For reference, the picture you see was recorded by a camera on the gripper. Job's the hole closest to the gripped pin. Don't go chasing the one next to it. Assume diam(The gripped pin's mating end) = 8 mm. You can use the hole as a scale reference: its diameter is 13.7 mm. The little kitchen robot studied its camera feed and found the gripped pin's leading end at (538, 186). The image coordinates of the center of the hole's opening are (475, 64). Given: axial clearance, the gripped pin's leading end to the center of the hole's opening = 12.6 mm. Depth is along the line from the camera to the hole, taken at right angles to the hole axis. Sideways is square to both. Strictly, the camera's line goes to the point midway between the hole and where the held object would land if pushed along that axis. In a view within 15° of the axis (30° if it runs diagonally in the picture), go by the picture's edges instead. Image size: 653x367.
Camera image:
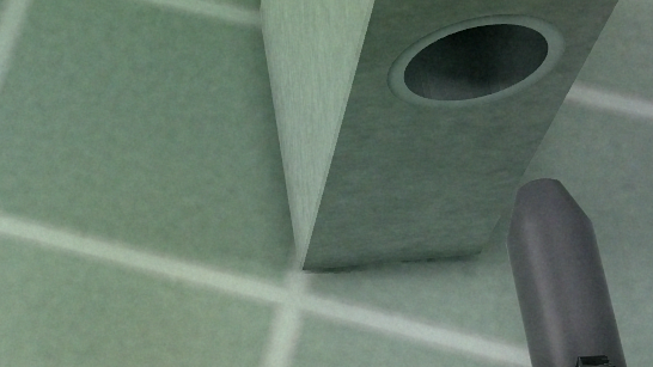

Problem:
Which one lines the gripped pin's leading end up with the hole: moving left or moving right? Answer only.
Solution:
left
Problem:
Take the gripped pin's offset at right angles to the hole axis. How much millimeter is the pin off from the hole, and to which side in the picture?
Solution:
3.2 mm to the right
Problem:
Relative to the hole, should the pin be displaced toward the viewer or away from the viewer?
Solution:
Toward the viewer
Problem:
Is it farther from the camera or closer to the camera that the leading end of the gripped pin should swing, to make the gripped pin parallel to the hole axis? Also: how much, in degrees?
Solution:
farther, 0.7°
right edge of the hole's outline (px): (548, 45)
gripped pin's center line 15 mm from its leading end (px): (571, 333)
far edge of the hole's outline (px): (483, 96)
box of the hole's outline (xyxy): [404, 23, 548, 100]
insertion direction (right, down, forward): [-0.09, -0.92, 0.37]
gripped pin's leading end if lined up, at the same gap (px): (500, 179)
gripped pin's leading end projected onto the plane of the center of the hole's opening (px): (512, 72)
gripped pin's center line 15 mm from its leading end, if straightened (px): (571, 333)
